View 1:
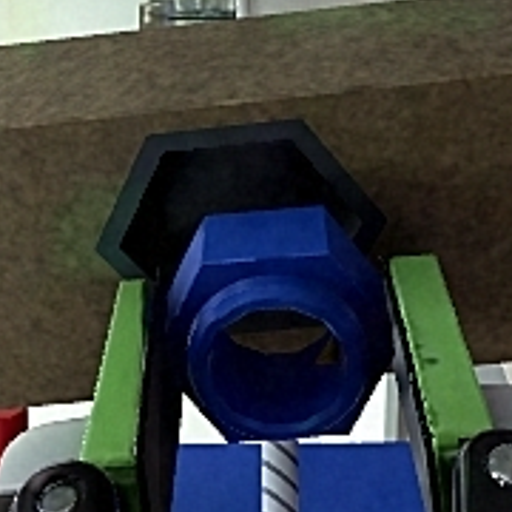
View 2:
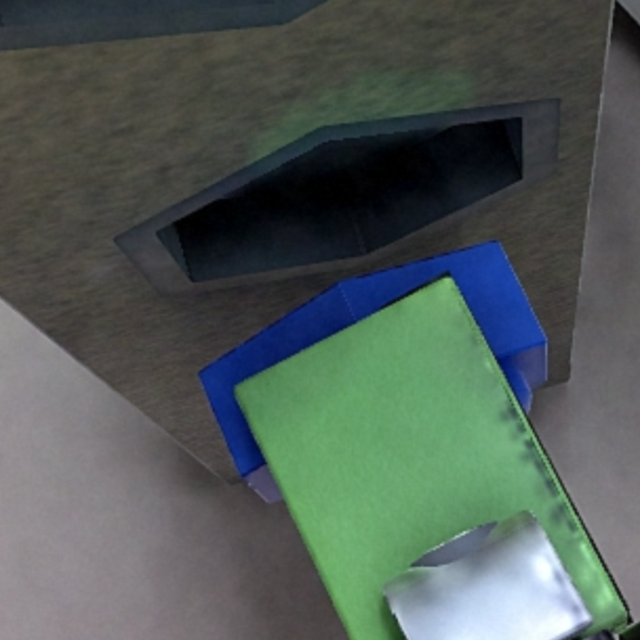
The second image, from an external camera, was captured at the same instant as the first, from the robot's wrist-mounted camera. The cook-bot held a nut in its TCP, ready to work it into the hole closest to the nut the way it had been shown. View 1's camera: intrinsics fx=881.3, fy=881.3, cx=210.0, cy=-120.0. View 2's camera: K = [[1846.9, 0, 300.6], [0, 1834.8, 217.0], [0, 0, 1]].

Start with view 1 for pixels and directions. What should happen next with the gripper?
Swing the nut's tail end 7° away from the camera, pivoting on its leading end. Move the nut 5.4 mm left and 2.8 mm towards the camera. Then guide it straight in.
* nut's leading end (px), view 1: [274, 297]
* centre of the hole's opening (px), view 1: [240, 234]
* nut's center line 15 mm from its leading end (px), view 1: [277, 366]
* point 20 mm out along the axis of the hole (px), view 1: [243, 325]
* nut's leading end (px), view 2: [356, 326]
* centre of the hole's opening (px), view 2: [347, 204]
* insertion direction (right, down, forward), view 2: [-0.28, -0.92, 0.29]
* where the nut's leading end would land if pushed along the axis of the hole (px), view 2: [325, 226]
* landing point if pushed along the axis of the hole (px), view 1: [270, 245]
